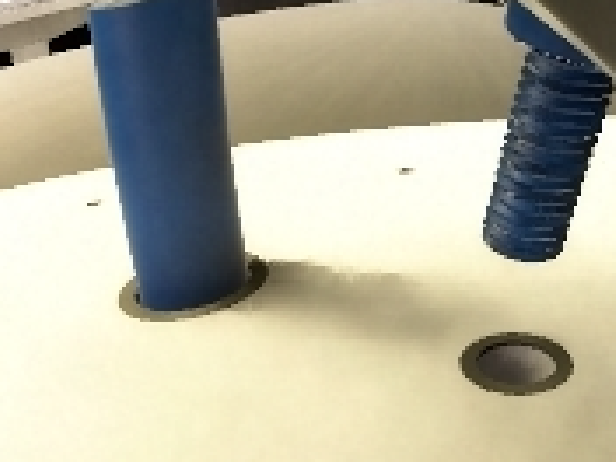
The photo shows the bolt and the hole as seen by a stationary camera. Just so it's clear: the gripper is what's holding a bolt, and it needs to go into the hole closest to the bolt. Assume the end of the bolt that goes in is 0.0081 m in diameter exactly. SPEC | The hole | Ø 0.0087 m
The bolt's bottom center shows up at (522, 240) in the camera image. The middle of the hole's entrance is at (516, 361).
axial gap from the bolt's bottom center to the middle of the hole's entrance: 15.8 mm
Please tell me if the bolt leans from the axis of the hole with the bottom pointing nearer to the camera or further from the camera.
further
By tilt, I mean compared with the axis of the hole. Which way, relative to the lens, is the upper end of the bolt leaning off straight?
Toward the lens
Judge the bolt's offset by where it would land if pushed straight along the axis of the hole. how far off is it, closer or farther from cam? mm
closer, 2.8 mm
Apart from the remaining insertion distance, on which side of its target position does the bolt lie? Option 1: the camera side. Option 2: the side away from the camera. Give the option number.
1
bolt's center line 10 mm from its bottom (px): (547, 149)
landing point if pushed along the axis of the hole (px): (516, 375)
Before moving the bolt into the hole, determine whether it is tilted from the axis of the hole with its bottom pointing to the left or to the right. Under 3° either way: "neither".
left
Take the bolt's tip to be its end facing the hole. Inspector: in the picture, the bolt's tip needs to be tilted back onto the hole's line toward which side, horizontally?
Right
